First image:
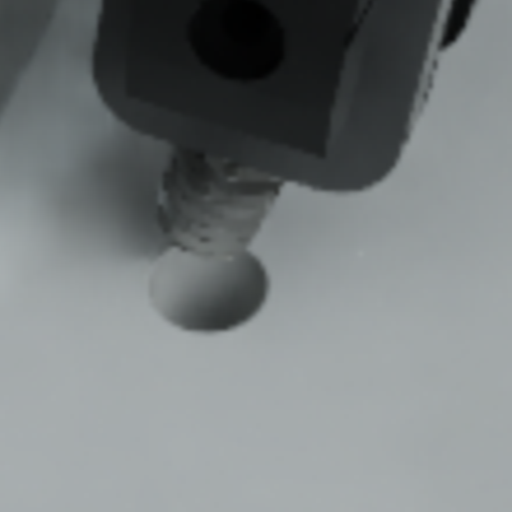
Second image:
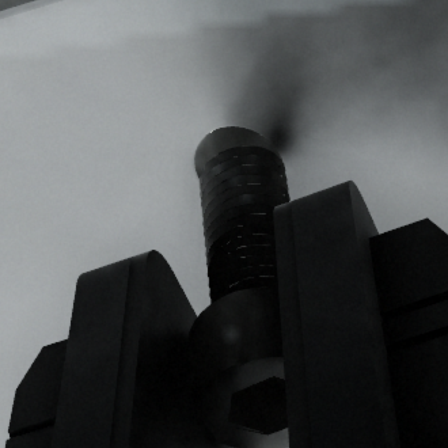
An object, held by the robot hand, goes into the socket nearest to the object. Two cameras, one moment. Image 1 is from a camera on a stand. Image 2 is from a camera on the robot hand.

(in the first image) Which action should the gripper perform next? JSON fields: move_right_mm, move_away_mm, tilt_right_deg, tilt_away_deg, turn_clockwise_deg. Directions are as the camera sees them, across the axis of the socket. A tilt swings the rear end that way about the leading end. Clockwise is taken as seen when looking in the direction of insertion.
{"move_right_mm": 0.5, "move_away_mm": -2.5, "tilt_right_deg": -22, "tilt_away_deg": -7, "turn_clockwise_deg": 0}
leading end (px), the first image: [200, 223]
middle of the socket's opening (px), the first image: [207, 284]
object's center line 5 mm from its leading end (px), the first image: [224, 178]
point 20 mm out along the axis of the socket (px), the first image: [203, 111]
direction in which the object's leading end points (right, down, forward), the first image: [-0.24, 0.64, 0.73]
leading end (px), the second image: [241, 174]
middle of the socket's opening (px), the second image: [238, 167]
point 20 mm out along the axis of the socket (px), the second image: [178, 282]
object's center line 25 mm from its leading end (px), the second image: [266, 377]
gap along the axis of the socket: 4 mm
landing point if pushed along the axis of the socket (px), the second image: [253, 151]
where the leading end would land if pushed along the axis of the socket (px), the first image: [201, 259]
